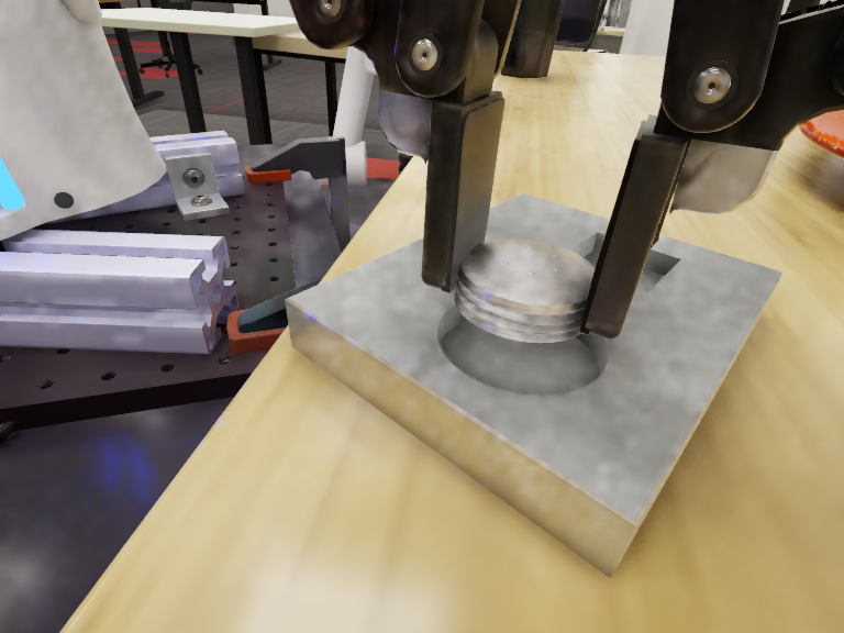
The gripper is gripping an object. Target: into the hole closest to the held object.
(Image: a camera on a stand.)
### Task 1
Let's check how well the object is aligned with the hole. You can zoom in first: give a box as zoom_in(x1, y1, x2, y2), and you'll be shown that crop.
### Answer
zoom_in(320, 170, 660, 510)
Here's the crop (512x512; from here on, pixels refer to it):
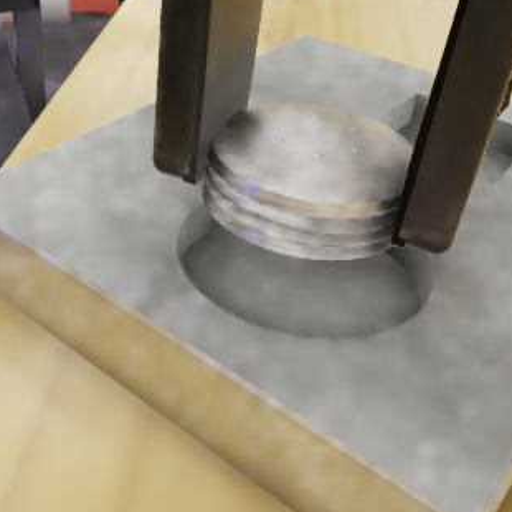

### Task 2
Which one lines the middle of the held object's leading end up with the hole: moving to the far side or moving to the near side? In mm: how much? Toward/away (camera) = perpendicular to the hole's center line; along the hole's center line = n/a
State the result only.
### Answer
near side, 7.6 mm
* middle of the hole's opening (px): (302, 250)
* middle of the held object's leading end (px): (304, 198)
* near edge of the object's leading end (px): (293, 257)
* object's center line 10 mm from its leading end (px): (316, 138)
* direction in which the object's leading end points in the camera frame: [-0.05, 0.83, 0.56]
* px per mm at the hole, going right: 7.2
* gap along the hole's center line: 4.0 mm
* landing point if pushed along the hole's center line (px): (300, 220)
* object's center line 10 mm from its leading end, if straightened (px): (315, 138)
